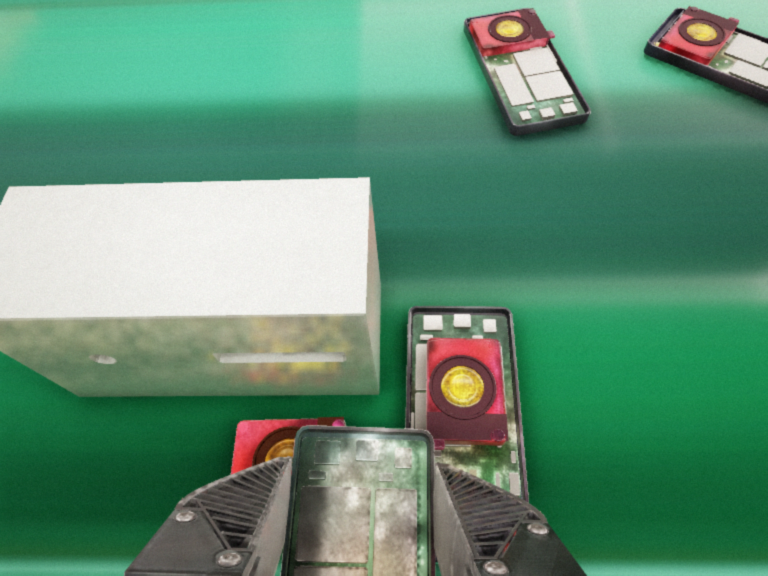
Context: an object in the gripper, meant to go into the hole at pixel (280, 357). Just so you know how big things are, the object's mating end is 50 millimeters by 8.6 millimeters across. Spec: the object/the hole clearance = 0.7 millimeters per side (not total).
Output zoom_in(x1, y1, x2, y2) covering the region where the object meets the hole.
zoom_in(110, 116, 570, 576)
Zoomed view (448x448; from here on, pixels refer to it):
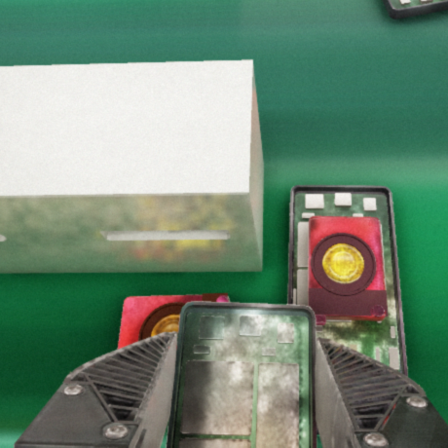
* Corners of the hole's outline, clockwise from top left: (98, 231), (228, 229), (231, 239), (106, 240)
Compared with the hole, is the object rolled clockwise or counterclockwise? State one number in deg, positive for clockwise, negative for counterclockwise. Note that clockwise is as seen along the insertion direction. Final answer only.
6
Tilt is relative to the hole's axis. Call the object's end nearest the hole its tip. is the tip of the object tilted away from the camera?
no
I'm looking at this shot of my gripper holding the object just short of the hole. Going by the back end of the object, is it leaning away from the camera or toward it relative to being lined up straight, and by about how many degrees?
Away from the camera, 3°
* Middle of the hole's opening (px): (165, 235)
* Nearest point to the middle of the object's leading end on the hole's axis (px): (158, 303)
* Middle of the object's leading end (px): (248, 304)
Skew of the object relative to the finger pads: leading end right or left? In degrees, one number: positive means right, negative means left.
0
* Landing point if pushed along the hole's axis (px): (250, 237)
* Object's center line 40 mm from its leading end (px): (244, 423)
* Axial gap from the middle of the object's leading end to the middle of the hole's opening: 27 mm
